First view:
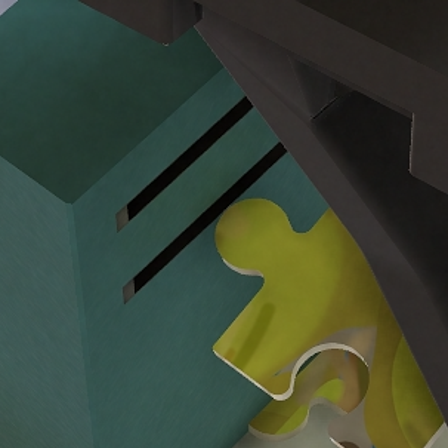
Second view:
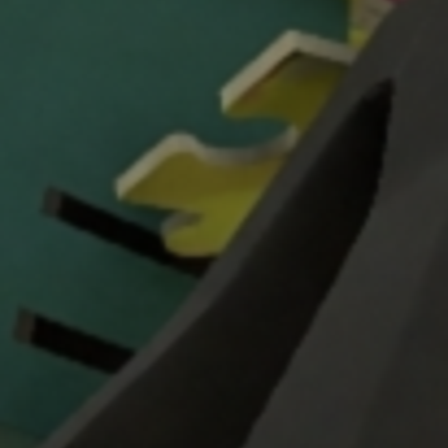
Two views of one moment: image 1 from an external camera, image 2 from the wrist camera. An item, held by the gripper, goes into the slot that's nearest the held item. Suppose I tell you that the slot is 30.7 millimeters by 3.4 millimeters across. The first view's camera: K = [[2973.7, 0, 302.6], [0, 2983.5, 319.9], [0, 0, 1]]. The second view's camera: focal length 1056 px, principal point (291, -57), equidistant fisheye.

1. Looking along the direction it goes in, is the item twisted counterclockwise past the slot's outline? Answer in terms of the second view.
Yes.
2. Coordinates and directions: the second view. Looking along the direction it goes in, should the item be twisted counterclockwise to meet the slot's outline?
No.
